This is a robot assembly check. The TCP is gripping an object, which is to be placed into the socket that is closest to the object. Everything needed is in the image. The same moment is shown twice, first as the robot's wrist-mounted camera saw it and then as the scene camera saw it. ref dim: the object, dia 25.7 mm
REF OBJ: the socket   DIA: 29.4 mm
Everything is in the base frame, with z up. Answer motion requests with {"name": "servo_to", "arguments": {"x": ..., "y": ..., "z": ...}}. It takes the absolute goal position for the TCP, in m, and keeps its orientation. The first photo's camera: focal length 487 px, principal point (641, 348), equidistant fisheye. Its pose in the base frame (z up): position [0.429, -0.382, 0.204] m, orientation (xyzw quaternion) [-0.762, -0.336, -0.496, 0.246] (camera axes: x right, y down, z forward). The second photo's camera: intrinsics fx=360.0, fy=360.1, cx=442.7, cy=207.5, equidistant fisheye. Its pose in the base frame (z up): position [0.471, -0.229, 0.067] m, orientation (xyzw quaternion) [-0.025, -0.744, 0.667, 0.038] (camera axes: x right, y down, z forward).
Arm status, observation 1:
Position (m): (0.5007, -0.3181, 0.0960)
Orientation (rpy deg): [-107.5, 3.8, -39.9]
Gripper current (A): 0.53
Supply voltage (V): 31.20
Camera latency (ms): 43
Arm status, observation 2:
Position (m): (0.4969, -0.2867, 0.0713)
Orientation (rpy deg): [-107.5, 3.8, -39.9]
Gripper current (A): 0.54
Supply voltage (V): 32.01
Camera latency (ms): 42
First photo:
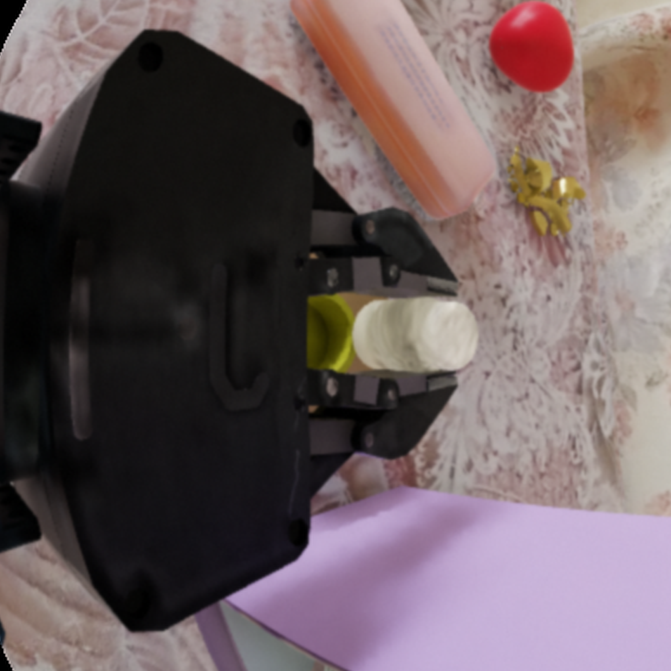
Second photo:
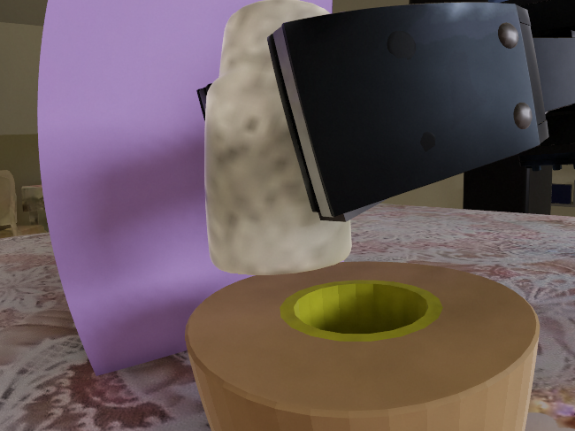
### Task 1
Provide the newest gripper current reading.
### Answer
0.54 A
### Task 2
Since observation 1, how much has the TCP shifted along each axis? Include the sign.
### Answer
(-0.0038, 0.0314, -0.0247)
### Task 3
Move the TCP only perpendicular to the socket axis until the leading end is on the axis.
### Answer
{"name": "servo_to", "arguments": {"x": 0.4847, "y": -0.3008, "z": 0.0713}}
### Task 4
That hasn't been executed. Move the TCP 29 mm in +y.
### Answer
{"name": "servo_to", "arguments": {"x": 0.4969, "y": -0.2577, "z": 0.0713}}
